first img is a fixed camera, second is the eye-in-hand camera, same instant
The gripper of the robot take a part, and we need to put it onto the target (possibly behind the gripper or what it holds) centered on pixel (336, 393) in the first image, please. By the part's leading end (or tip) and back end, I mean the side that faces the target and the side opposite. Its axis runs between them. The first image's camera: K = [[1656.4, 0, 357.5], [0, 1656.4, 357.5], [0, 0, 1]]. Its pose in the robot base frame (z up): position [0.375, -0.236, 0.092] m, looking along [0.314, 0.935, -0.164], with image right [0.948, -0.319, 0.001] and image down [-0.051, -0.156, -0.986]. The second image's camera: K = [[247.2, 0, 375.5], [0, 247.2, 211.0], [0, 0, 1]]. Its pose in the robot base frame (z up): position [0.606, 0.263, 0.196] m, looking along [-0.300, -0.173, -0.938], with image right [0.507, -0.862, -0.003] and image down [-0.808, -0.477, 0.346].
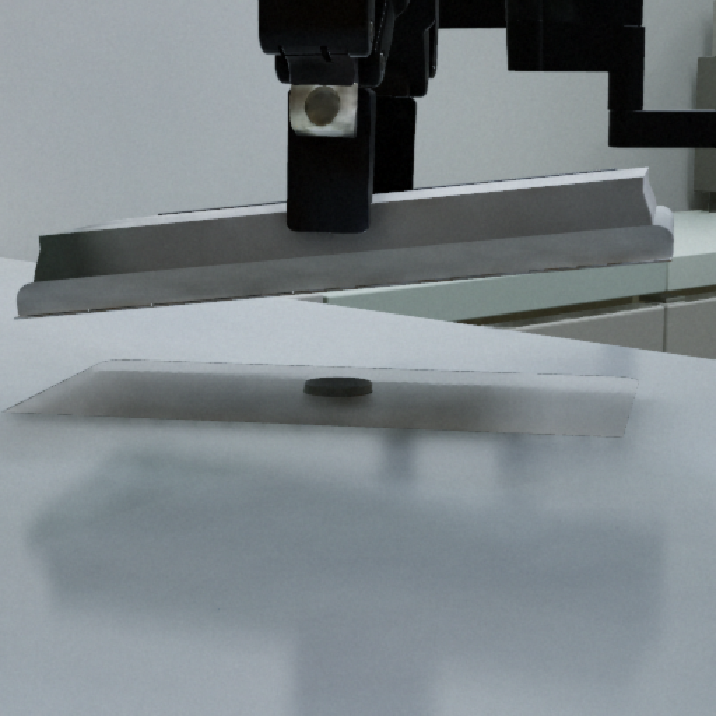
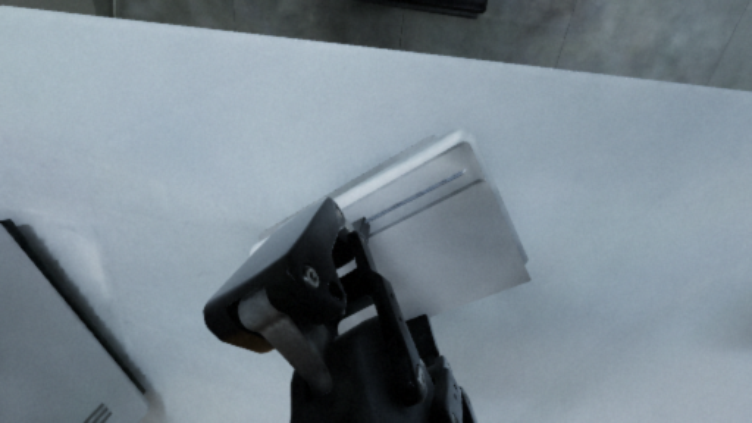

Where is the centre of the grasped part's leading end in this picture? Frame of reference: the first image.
(364, 273)

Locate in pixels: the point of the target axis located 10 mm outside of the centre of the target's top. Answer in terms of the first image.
(336, 360)

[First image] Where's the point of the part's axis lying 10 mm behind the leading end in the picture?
(361, 239)

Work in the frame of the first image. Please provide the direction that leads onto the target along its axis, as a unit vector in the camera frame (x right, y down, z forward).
[0.00, 0.99, 0.16]

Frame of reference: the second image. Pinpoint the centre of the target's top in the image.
(367, 231)

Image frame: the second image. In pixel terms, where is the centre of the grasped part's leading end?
(378, 251)

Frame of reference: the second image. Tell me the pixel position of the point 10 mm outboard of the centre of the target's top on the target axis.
(366, 237)

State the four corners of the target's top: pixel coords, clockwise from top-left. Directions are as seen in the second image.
(254, 235), (435, 131), (481, 227), (314, 308)

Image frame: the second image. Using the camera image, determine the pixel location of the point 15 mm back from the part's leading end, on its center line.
(376, 263)

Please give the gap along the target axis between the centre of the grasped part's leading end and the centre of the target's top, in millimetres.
37 mm

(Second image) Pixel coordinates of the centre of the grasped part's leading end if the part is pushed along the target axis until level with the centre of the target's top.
(378, 230)

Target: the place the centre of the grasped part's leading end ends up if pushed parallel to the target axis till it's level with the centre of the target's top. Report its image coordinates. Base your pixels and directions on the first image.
(364, 397)

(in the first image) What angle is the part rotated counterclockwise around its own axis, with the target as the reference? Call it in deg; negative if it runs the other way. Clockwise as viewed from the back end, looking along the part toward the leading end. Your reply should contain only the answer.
2

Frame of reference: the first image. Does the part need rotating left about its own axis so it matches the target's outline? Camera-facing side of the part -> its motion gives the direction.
yes

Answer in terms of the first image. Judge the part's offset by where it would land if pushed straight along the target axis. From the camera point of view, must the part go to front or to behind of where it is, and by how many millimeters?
To behind, 6 mm

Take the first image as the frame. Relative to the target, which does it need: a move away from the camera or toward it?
away

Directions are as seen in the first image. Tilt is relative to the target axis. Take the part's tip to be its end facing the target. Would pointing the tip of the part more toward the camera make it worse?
Yes

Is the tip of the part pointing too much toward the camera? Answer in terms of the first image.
Yes

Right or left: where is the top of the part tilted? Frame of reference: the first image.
left

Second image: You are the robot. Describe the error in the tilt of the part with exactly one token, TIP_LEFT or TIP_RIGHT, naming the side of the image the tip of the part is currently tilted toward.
TIP_RIGHT

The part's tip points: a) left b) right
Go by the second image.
b

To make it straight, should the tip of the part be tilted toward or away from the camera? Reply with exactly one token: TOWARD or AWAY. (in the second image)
AWAY

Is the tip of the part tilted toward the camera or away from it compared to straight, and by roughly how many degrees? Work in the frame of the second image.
Toward the camera, 3°
